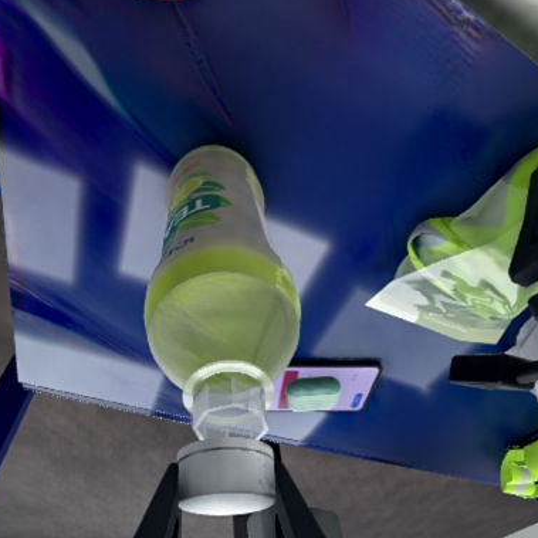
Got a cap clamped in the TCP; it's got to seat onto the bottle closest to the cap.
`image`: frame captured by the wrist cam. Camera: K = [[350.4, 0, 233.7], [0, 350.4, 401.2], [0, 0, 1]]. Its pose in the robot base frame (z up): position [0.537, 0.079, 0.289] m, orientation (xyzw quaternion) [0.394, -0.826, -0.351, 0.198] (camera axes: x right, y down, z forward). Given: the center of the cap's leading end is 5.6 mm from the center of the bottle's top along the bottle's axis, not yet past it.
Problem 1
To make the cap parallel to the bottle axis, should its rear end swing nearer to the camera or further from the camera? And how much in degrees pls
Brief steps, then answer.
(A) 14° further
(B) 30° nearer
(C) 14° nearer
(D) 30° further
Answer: If it were straight, the cap would be seen about 56° from end-on
It's seen about 70° from end-on
Its rear end leans 70 - 56 = 14° further from the camera, so its leading end points nearer to the camera
So: C
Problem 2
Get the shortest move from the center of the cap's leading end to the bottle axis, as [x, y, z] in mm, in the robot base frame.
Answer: [4.3, -5.8, 0.0]
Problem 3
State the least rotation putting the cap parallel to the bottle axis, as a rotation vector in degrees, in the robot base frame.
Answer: [9, 11, 0]
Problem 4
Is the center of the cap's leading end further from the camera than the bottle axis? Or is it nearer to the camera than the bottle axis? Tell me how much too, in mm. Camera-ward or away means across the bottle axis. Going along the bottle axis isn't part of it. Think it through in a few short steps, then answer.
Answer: Leading end at (225, 455), bottle at (230, 428)
Gap along the axis ≈ 5.6 mm
Pushed straight on, it lands at (224, 441)
Its miss has a component of 12.6 px further from the camera
Scale that way ≈ 1.84 px/mm
Offset = 12.6 / 1.84 = 6.8 mm
So: 6.8 mm further
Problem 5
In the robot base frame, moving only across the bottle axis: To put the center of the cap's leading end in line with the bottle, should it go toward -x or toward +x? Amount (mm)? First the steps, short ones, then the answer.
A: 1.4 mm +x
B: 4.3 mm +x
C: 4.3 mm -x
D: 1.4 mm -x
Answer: Move to the right ≈ 2.1 mm, along [-0.60, -0.80, 0.00]
Move further from the camera ≈ -6.9 mm, along [-0.80, 0.60, 0.00]
x: 2.1 × -0.6 + -6.9 × -0.8 = 4.3 mm
So: B
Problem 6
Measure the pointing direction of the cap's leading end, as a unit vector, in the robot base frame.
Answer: [0.18, -0.15, -0.97]
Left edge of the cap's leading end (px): (178, 457)
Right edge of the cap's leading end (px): (272, 453)
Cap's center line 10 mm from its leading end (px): (226, 486)
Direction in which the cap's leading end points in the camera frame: [-0.04, -0.88, 0.48]
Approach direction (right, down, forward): [-0.05, -0.74, 0.68]
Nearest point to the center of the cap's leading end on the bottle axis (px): (231, 443)
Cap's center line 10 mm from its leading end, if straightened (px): (226, 483)
